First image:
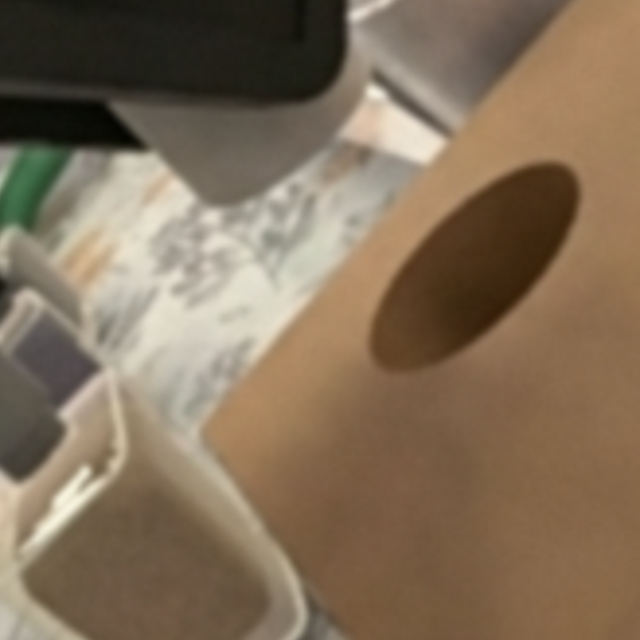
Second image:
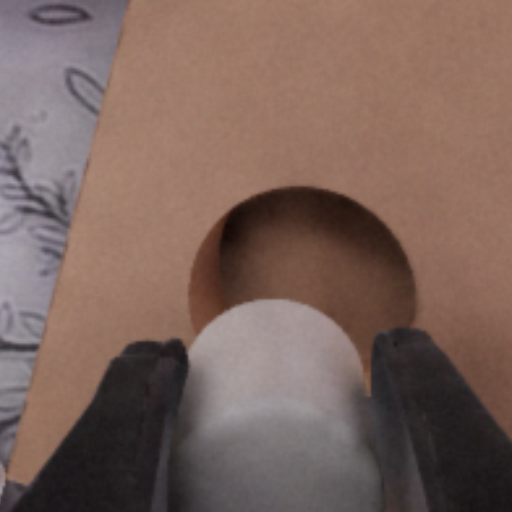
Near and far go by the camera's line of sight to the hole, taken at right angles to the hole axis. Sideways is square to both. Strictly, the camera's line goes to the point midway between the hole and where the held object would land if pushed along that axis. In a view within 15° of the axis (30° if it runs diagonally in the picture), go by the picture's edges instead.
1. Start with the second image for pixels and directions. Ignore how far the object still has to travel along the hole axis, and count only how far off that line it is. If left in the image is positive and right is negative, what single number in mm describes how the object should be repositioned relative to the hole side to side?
+2 mm
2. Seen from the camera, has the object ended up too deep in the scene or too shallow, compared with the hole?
Too deep
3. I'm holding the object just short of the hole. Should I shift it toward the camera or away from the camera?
I should shift it toward the camera.
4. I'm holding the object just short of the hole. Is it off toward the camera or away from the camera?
It's off away from the camera.
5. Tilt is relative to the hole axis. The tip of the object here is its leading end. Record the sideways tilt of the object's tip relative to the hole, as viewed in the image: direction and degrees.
Left, 7°
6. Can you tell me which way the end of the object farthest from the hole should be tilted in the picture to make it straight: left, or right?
Left
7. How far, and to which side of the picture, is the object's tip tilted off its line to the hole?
7° to the left
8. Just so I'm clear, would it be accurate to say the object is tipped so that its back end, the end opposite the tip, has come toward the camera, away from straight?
Yes
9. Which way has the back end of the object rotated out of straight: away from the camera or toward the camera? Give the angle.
Toward the camera, 5°
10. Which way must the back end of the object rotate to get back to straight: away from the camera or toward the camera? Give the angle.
Away from the camera, 5°
